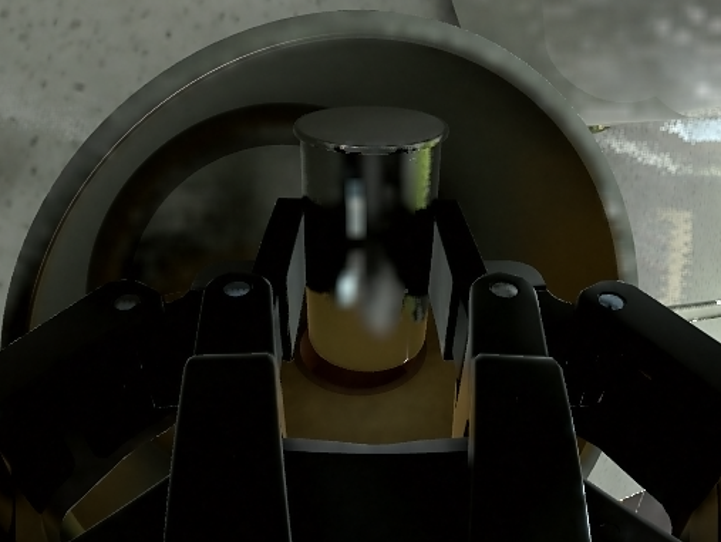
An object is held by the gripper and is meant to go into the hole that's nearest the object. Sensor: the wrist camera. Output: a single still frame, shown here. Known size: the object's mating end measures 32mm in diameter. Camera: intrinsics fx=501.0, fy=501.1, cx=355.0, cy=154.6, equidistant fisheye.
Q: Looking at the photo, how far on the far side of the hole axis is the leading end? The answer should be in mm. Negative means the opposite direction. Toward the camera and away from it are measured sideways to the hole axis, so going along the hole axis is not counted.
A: 1

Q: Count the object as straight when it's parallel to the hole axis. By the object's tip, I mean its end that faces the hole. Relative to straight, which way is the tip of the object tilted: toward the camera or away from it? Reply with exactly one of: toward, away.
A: toward

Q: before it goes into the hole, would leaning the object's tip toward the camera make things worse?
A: yes

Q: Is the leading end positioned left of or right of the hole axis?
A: Right

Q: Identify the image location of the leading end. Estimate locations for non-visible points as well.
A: (366, 334)

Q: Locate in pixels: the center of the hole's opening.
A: (359, 344)

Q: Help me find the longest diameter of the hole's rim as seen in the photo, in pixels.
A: 118 px

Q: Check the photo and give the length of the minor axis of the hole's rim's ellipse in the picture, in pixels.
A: 81 px

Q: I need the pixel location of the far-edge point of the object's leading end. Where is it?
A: (366, 301)

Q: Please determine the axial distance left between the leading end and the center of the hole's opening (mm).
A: 3 mm

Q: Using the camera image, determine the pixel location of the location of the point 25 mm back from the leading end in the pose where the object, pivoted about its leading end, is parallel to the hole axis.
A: (368, 262)

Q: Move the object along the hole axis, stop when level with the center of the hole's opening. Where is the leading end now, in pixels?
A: (366, 343)
